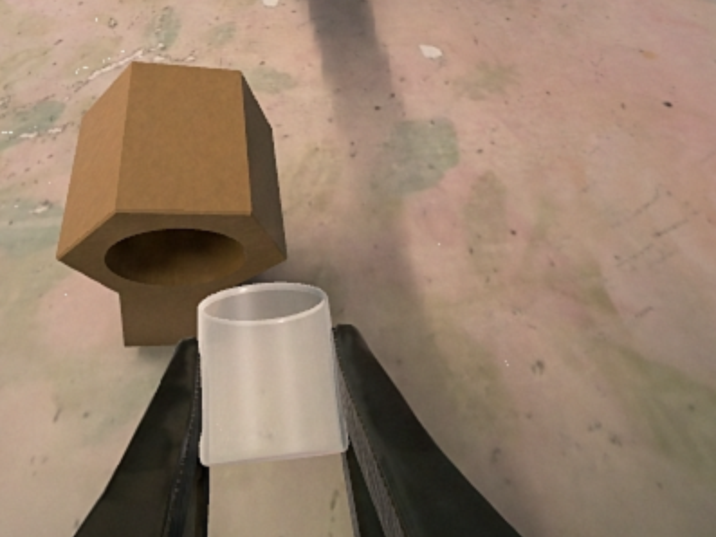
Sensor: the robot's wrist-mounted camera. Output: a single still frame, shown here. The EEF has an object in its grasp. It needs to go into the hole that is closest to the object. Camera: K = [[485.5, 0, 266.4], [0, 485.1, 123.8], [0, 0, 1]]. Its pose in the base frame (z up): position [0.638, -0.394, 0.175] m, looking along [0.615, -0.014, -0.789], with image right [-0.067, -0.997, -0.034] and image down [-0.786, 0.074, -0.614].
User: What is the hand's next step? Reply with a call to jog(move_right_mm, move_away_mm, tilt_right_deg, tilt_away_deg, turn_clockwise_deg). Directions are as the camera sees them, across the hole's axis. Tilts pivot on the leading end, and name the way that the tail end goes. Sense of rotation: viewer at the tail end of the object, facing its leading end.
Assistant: jog(-17.6, 7.4, 0, -2, 0)
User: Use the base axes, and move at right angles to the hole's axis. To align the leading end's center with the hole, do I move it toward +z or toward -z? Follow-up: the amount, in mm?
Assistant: -z, 6 mm
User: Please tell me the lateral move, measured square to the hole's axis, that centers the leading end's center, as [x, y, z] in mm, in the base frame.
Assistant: [-0.4, 18.3, -5.6]
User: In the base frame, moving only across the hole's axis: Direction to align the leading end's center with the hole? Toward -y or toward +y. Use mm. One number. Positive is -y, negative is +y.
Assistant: -18
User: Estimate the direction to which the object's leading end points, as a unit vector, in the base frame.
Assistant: [1.00, 0.02, 0.04]
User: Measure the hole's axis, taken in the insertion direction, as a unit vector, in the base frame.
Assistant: [1.00, 0.02, 0.00]
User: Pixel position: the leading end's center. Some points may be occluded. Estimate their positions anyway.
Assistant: (263, 303)
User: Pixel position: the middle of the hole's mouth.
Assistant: (177, 260)
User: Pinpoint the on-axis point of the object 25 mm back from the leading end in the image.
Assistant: (274, 456)
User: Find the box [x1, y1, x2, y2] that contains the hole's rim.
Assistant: [104, 228, 246, 285]
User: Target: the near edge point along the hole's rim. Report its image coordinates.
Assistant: (171, 228)
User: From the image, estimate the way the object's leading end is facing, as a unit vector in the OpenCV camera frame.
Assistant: [-0.08, -0.81, 0.59]
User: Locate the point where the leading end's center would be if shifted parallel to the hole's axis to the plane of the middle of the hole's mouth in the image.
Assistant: (257, 241)
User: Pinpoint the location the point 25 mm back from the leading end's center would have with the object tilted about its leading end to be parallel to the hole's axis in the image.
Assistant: (275, 455)
